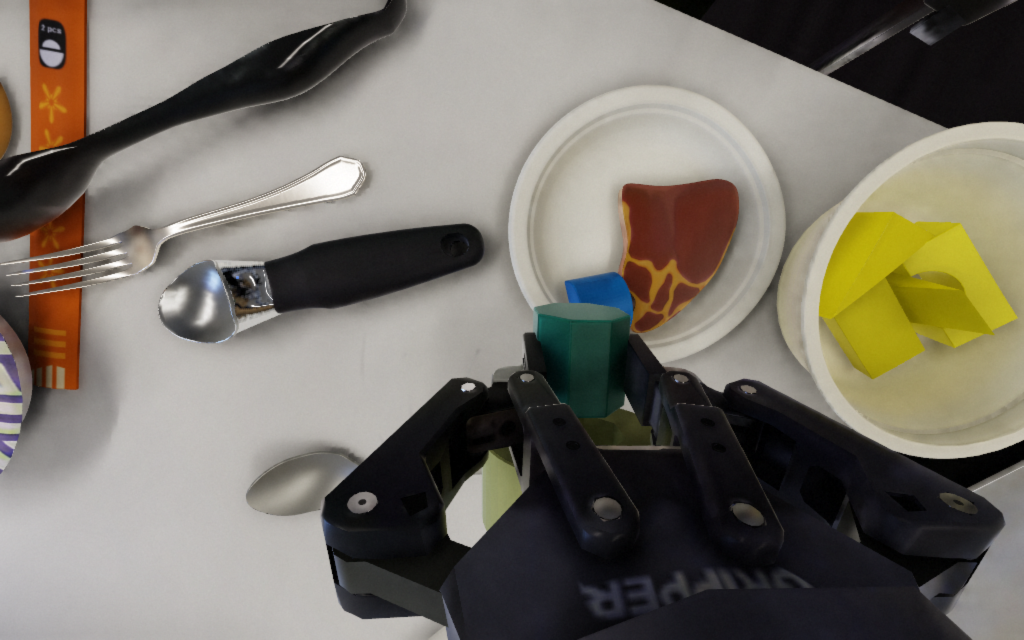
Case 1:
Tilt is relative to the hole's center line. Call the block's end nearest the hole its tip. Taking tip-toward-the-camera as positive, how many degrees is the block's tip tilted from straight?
-5 degrees
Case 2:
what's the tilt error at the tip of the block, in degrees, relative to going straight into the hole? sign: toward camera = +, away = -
-5°
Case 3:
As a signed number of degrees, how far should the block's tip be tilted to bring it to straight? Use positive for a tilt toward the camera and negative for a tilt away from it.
+5°
